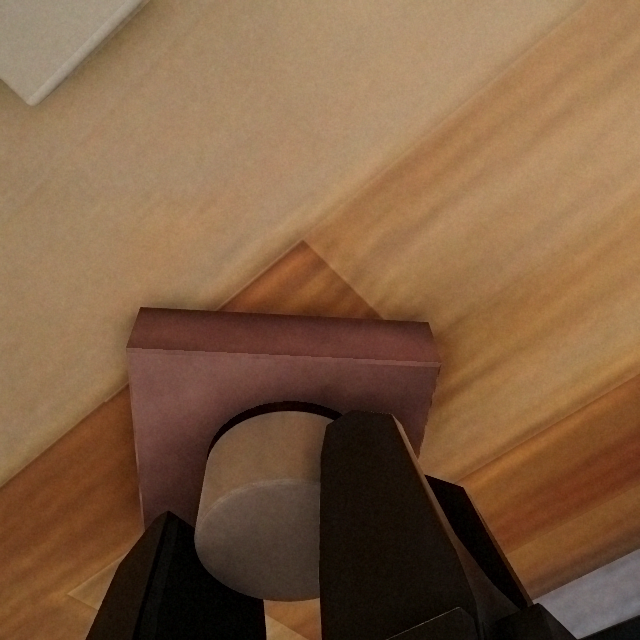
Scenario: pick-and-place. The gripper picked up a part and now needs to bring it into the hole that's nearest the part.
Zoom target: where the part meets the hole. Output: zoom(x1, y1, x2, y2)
zoom(110, 330, 390, 610)
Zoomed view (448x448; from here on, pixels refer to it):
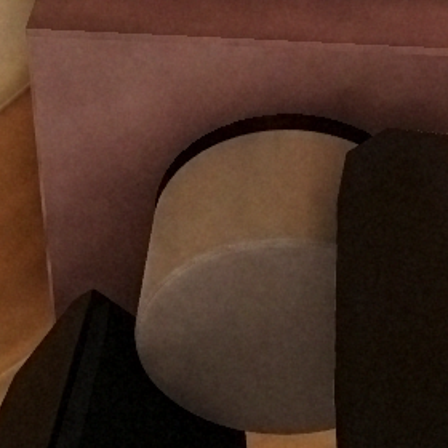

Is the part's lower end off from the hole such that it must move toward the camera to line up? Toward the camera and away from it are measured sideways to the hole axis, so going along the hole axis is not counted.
no

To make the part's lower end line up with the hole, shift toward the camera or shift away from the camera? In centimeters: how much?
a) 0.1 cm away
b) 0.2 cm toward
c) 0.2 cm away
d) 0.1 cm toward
c

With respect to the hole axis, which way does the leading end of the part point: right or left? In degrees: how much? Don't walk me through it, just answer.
right, 1 degree

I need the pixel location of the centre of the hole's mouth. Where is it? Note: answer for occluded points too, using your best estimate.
(287, 214)

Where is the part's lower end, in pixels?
(288, 228)

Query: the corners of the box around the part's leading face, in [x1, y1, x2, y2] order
[154, 126, 420, 316]

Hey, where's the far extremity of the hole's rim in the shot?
(287, 301)

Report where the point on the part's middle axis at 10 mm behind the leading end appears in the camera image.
(286, 307)

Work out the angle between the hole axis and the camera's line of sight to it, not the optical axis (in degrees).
46 degrees

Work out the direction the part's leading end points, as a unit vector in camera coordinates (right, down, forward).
[-0.02, -0.54, 0.84]

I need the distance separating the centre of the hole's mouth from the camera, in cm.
11.2 cm

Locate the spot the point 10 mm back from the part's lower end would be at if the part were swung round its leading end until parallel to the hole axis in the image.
(288, 308)

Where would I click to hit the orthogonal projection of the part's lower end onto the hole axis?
(287, 239)

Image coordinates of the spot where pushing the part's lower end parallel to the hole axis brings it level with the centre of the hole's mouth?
(288, 203)

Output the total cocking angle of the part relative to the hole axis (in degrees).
1 degree
